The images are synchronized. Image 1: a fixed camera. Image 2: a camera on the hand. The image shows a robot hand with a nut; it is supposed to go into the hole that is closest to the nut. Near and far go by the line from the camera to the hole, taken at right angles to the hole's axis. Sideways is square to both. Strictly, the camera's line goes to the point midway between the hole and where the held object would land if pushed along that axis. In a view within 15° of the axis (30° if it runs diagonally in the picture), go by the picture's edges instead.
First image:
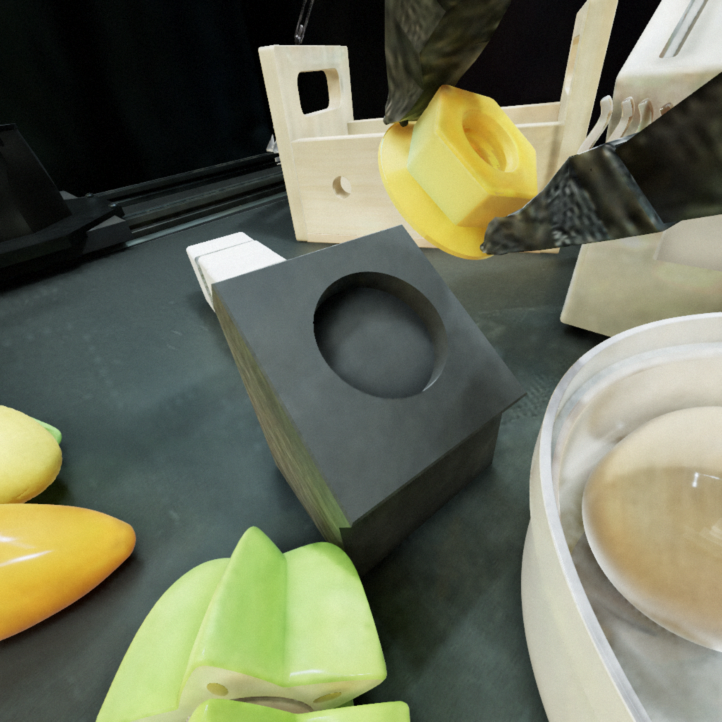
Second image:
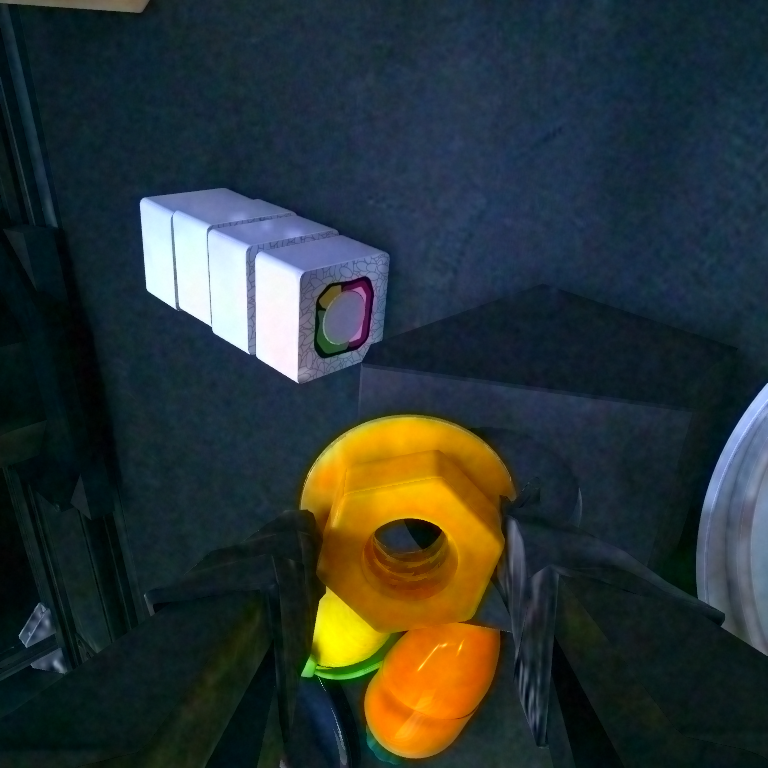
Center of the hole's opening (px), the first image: (384, 330)
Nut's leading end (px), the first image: (448, 189)
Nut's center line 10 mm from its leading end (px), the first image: (482, 151)
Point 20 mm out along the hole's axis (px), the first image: (417, 285)
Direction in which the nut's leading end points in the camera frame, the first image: [-0.44, 0.31, 0.84]
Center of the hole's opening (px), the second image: (489, 507)
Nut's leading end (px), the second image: (408, 515)
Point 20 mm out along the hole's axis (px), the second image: (485, 571)
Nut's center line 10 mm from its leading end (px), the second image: (409, 550)
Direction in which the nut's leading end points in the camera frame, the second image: [0.02, -0.33, 0.94]
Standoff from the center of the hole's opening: 2.84 cm
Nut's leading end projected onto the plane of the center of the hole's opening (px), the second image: (427, 431)
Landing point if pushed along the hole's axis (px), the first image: (398, 270)
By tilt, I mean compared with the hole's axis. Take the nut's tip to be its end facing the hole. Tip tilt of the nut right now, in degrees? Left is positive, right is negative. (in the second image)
+8°
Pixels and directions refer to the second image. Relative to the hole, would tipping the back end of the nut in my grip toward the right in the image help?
No
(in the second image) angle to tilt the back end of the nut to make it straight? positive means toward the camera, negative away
-5°
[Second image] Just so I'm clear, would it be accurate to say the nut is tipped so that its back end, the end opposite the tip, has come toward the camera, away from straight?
Yes
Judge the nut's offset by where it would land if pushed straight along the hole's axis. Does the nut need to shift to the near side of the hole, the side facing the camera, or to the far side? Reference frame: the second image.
far
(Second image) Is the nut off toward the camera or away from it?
toward
